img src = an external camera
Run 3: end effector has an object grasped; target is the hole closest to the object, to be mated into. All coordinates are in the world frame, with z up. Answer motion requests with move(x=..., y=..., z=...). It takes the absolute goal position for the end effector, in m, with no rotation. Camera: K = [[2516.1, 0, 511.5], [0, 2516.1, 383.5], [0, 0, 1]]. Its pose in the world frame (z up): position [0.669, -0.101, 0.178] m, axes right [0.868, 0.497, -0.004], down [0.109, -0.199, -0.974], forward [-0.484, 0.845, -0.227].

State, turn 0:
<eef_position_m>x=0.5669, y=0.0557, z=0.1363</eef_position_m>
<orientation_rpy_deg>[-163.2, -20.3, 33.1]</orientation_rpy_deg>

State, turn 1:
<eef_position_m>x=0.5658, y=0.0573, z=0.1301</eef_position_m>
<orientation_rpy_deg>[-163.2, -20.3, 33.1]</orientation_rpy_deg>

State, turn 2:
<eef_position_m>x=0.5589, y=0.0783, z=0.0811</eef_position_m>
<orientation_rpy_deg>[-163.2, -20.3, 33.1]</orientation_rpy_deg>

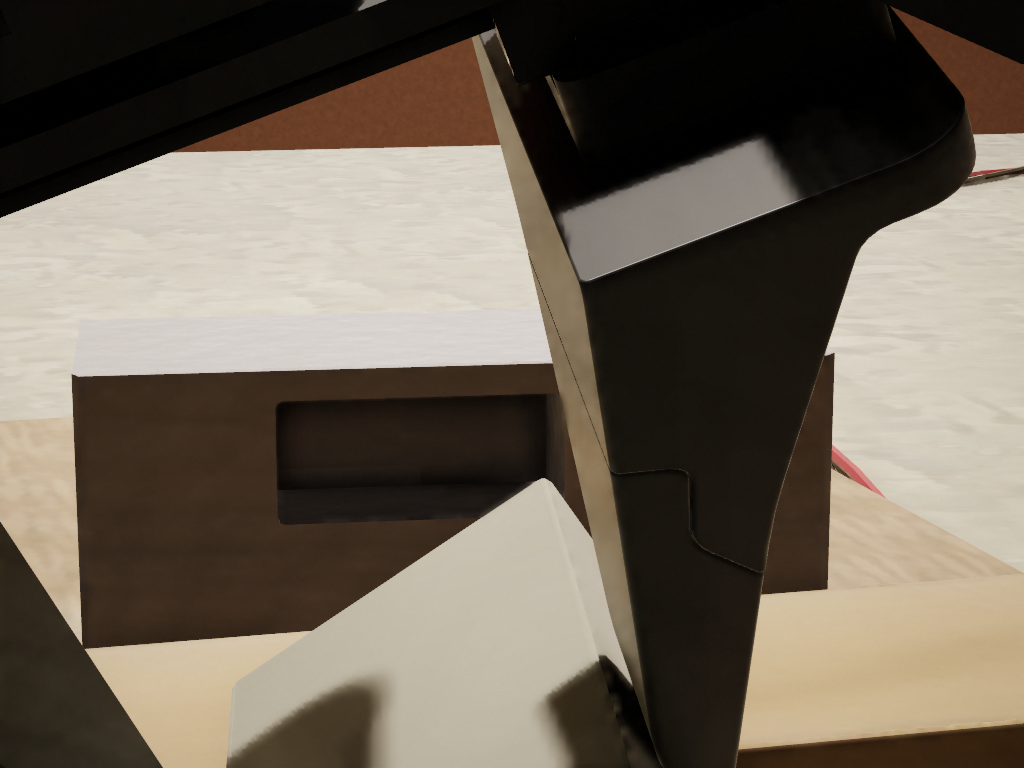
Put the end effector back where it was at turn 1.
move(x=0.5658, y=0.0573, z=0.1301)

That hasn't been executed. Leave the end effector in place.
move(x=0.5589, y=0.0783, z=0.0811)

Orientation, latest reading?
[-163.2, -20.3, 33.1]
